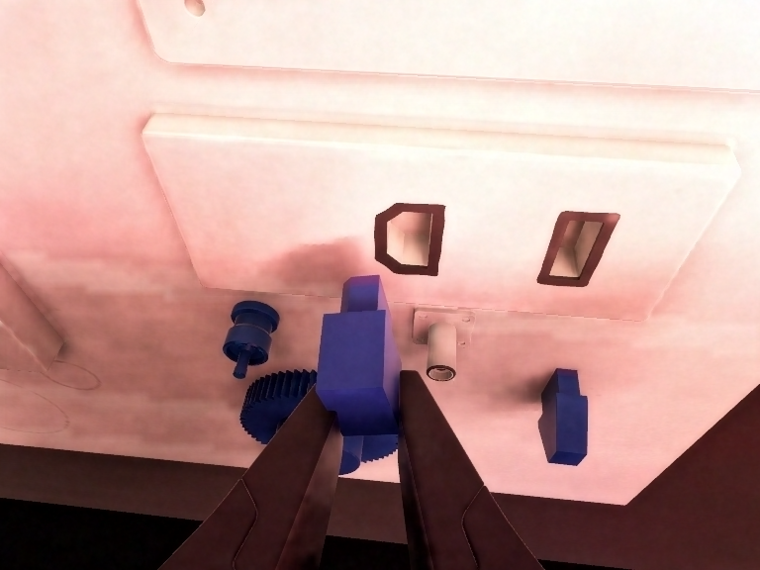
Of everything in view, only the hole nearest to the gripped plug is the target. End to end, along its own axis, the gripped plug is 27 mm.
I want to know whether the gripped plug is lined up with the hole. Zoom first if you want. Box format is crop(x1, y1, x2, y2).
crop(190, 100, 480, 390)
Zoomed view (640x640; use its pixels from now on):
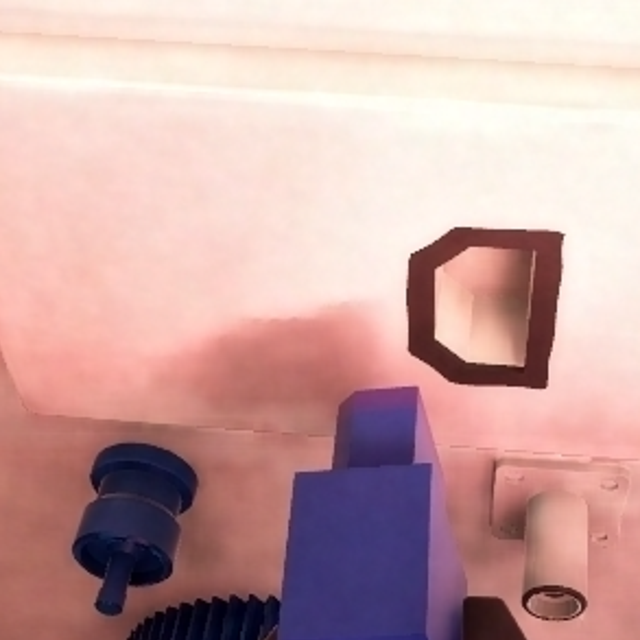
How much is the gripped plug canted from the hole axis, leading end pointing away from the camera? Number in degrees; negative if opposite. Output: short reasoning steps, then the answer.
If it were straight, the gripped plug would be seen about 53° from end-on
It's seen about 54° from end-on
Its back end leans 54 - 53 = 1° further from the camera, so its leading end points nearer to the camera
Answer: -1
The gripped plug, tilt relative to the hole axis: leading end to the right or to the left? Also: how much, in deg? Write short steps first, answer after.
Leading end at (392, 440)
20 mm back along its center line: (382, 624)
If it were straight, that would be at (367, 620)
The difference has a component of 15.0 px to the right
At about 11.32 px/mm, that's 15.0 / 11.32 = 1.3 mm
Its back end leans asin(1.3 / 20) = 4° that way, so its leading end points to the left
Answer: left, 4°
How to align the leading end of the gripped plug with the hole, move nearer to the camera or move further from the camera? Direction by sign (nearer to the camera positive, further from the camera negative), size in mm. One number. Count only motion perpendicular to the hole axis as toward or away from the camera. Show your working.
Leading end at (392, 440), hole at (481, 312)
Gap along the axis ≈ 15.4 mm
Pushed straight in, it lands at (409, 325)
Its miss has a component of 21.9 px further from the camera
Scale that way ≈ 6.48 px/mm
Offset = 21.9 / 6.48 = 3.4 mm
Answer: 3.4
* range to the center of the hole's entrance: 12.7 cm
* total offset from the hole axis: 8.2 mm
